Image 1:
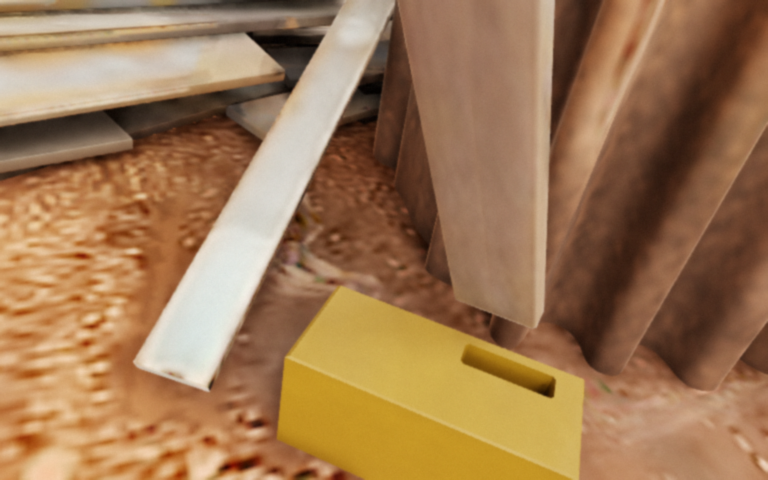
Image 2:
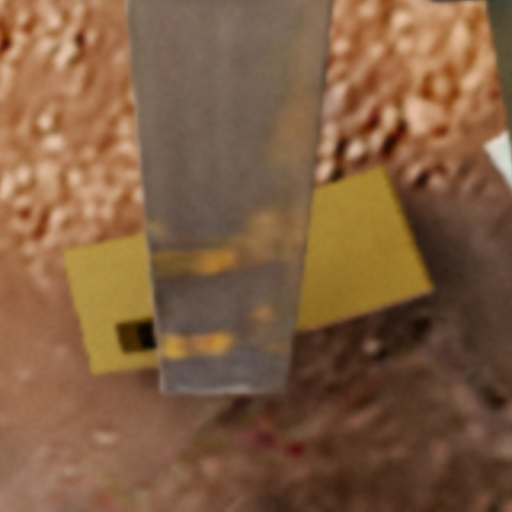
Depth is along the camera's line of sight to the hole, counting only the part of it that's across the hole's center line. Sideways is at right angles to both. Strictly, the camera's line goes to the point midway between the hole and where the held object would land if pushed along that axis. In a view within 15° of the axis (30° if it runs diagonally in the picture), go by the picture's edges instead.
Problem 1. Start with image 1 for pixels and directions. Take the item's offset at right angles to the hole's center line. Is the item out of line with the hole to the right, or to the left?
left

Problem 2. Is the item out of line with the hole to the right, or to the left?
left

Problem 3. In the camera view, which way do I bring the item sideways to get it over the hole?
To the right

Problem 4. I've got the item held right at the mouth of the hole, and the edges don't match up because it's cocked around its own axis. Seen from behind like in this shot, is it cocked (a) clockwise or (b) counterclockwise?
a

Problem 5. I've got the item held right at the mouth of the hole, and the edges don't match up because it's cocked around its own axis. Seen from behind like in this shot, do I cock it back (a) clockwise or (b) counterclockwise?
b

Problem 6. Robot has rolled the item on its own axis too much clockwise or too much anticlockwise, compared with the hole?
clockwise

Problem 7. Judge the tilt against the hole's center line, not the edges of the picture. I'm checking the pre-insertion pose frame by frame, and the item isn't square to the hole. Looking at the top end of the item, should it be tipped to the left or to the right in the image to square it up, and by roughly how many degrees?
To the right, about 13°

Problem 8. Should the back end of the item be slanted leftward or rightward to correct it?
It should be slanted rightward.

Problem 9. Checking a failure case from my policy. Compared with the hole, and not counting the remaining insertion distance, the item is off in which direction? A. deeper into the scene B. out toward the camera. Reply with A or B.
A

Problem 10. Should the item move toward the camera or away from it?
toward

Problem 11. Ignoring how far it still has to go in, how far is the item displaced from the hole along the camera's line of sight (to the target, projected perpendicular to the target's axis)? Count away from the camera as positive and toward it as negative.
+11.9 mm

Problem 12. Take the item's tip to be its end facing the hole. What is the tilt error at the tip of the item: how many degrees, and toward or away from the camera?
23° away from the camera

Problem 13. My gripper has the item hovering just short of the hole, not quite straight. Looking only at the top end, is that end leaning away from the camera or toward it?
Toward the camera.

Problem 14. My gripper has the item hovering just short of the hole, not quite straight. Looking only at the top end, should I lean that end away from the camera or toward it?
Away from the camera.
